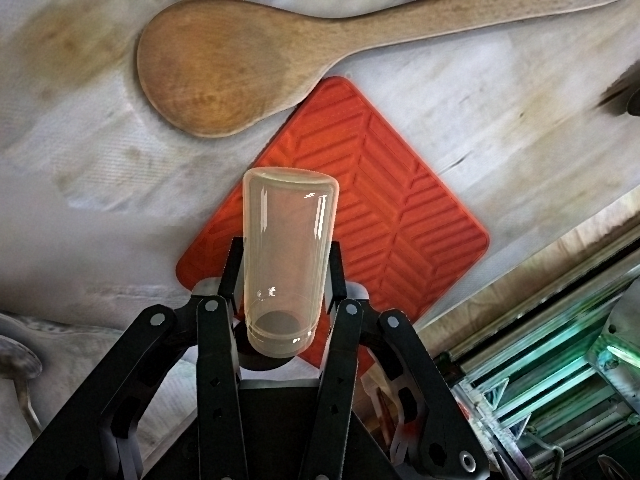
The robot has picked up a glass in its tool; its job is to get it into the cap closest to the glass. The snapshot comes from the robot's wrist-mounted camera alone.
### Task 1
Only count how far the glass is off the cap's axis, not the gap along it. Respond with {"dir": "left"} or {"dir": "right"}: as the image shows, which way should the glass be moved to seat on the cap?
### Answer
{"dir": "left"}

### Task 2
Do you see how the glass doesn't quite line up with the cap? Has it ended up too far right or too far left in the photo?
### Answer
It's ended up too far right.

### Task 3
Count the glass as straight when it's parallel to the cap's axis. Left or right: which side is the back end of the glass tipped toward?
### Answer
Right

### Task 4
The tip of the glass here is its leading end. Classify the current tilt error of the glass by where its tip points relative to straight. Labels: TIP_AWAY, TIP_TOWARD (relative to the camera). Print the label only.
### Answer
TIP_AWAY

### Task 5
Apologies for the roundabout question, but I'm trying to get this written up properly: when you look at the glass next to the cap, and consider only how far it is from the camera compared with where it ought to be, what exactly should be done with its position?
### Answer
Move it farther from the camera
